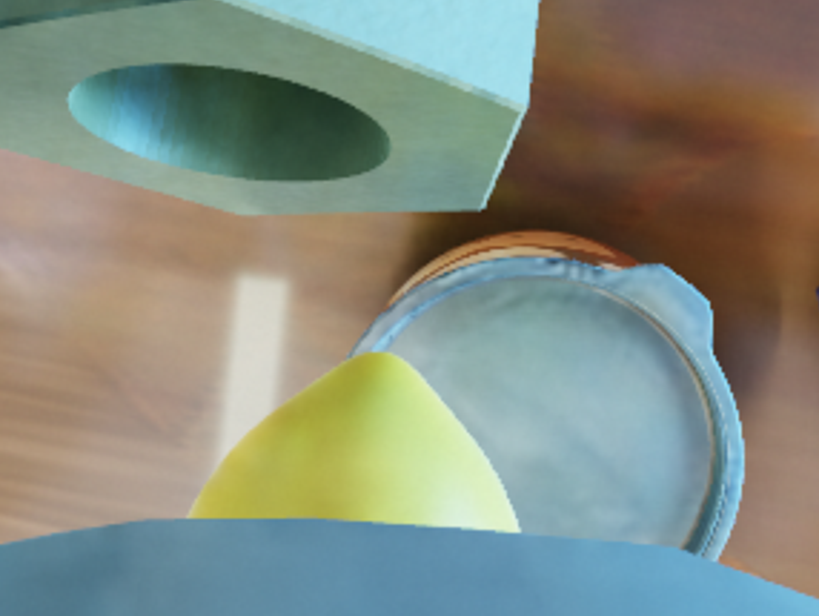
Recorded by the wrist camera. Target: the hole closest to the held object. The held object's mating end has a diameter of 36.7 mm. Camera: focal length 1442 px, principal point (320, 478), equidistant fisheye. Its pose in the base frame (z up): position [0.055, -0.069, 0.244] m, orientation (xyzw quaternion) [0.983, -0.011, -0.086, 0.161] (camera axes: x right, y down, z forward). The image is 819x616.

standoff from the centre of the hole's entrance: 24 mm

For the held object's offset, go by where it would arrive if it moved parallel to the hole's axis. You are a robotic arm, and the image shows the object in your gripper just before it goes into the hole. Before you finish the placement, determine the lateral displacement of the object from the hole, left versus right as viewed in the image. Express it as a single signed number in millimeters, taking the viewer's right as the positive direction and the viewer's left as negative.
+21 mm

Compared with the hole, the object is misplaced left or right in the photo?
Right
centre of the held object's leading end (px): (382, 351)
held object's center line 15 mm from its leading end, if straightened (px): (364, 483)
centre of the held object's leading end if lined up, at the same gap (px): (196, 326)

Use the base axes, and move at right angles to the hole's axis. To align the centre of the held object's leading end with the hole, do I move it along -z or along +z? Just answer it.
+z

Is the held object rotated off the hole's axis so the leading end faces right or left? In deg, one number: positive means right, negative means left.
0
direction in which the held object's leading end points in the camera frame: [0.13, -0.99, 0.07]
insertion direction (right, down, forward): [0.14, -0.98, 0.10]
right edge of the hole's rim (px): (390, 152)
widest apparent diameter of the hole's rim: 327 px
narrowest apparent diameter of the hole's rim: 107 px

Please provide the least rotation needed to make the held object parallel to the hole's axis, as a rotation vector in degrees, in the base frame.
[-2, 0, 0]
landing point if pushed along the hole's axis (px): (409, 151)
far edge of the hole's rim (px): (230, 177)
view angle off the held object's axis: 81 degrees

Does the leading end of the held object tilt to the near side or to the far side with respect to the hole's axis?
near side

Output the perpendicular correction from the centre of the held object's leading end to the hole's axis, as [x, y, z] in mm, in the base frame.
[-20.7, 3.7, 2.1]
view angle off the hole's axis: 71 degrees

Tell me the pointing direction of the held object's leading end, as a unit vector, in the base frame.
[0.12, 0.91, -0.40]
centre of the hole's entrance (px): (229, 128)

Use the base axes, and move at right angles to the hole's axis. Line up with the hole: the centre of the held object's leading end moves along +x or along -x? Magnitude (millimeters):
-x, 21 mm
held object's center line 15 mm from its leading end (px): (364, 484)
